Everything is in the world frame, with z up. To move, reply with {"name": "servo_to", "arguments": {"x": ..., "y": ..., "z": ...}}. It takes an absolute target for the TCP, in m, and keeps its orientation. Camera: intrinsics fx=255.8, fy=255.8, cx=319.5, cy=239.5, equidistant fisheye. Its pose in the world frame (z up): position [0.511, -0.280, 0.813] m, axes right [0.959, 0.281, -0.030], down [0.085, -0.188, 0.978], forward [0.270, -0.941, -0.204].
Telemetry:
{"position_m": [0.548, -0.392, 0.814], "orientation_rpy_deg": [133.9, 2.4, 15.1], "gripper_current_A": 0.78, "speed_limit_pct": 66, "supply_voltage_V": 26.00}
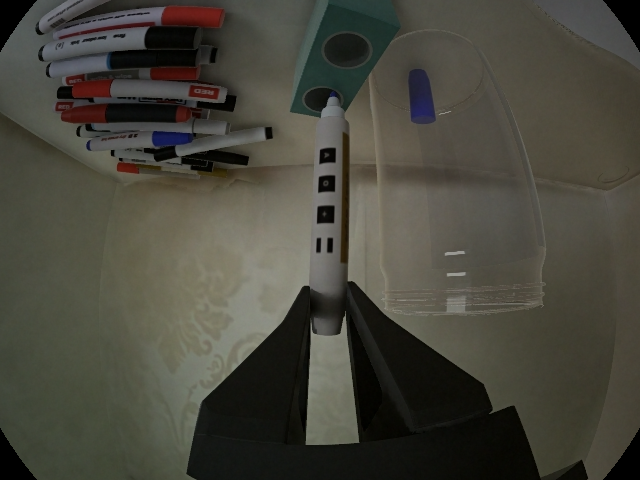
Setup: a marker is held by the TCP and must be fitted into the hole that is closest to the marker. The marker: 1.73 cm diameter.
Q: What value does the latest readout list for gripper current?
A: 0.78 A
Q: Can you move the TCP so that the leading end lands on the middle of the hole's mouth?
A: {"name": "servo_to", "arguments": {"x": 0.545, "y": -0.401, "z": 0.814}}
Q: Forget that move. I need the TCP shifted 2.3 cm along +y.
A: {"name": "servo_to", "arguments": {"x": 0.548, "y": -0.369, "z": 0.814}}
